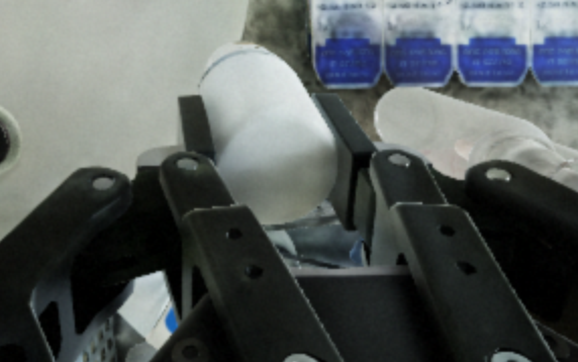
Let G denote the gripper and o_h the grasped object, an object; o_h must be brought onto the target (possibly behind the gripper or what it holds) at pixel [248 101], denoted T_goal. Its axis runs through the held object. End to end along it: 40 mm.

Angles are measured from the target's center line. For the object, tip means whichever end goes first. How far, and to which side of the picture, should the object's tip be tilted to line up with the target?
7° to the right
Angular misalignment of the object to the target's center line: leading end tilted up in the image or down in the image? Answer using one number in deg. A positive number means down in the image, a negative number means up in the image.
-17
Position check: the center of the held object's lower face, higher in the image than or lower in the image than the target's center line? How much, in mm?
higher, 0.1 mm
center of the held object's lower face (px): (249,103)
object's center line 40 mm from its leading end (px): (274,171)
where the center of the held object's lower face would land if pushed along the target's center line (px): (248,100)
